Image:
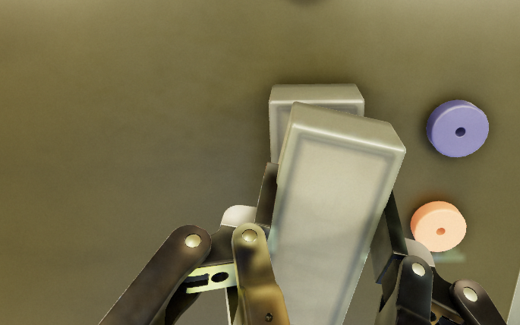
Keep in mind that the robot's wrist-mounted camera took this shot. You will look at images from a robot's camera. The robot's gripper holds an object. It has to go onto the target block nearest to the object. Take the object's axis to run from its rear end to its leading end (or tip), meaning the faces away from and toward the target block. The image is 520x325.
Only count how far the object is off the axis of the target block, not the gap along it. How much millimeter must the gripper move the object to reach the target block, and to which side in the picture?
2.9 mm to the right

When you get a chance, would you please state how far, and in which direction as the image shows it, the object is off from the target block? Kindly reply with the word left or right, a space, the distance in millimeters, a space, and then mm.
left 2.9 mm

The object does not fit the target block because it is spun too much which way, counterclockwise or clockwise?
clockwise

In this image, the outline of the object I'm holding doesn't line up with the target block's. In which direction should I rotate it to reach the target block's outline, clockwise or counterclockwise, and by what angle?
Counterclockwise, 14°.

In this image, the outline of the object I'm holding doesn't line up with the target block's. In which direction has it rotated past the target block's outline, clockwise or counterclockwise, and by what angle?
Clockwise, 14°.
